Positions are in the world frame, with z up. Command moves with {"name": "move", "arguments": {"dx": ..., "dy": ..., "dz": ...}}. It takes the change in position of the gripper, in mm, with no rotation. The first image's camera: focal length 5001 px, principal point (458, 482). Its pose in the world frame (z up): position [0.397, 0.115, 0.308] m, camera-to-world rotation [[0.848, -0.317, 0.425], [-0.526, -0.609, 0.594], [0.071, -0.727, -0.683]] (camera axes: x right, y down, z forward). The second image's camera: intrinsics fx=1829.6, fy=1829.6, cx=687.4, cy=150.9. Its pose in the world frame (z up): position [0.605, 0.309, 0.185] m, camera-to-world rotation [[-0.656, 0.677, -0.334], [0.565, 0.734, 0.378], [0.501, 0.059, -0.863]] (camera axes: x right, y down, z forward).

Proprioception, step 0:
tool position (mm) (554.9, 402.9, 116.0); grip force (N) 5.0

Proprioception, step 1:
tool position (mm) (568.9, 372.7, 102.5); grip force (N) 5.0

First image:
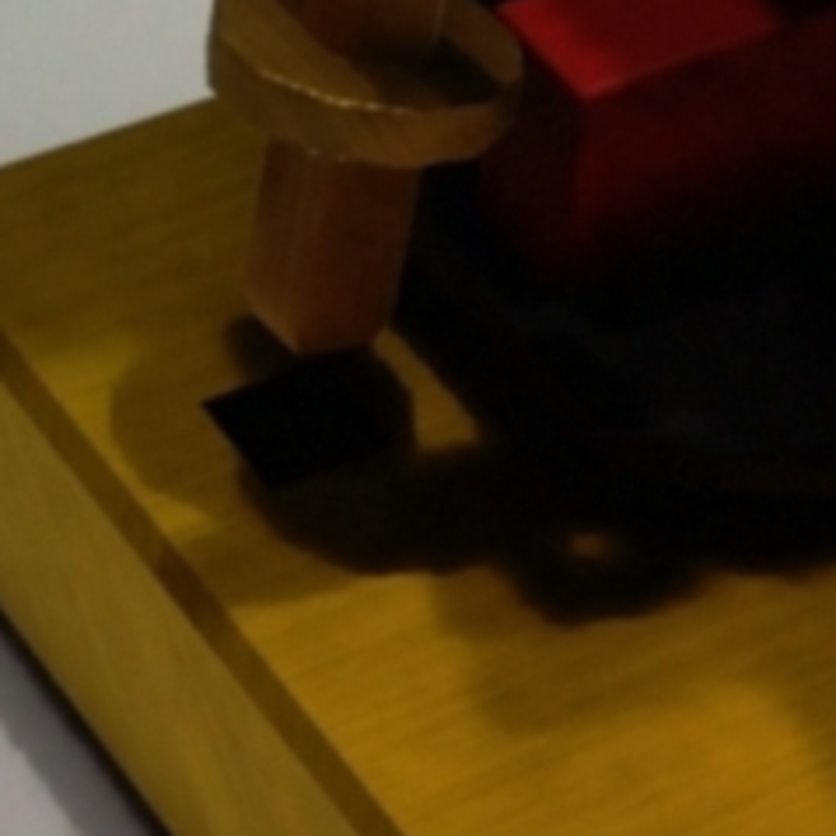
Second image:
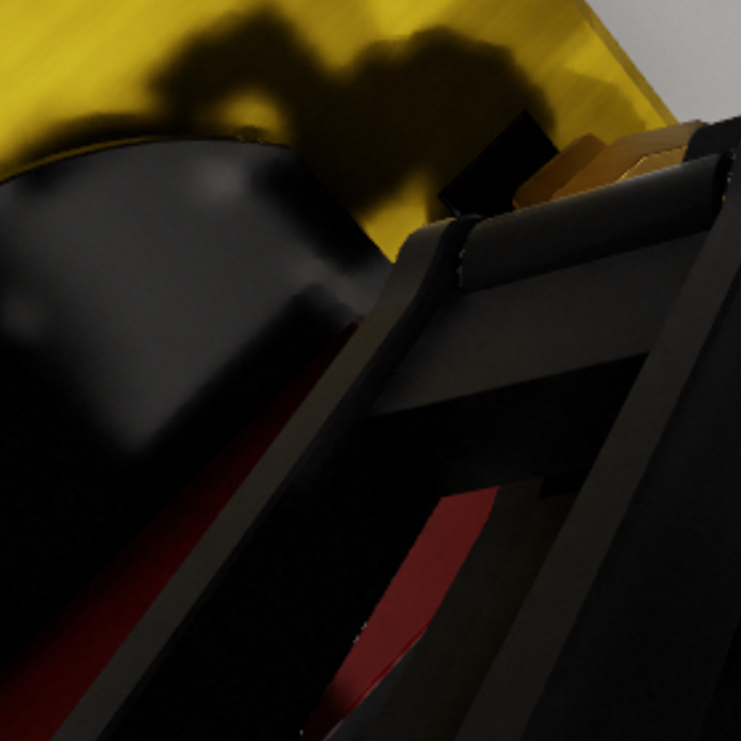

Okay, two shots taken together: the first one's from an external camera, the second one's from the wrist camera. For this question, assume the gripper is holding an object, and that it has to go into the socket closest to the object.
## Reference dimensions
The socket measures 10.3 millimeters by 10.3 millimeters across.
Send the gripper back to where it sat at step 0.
{"name": "move", "arguments": {"dx": -14.0, "dy": 30.2, "dz": 13.5}}
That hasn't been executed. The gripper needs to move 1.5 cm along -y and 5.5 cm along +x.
{"name": "move", "arguments": {"dx": 55.0, "dy": -15.0, "dz": 0.0}}
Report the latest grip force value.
5.0 N
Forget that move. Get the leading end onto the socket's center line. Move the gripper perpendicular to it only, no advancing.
{"name": "move", "arguments": {"dx": 0.3, "dy": 1.7, "dz": 0.0}}
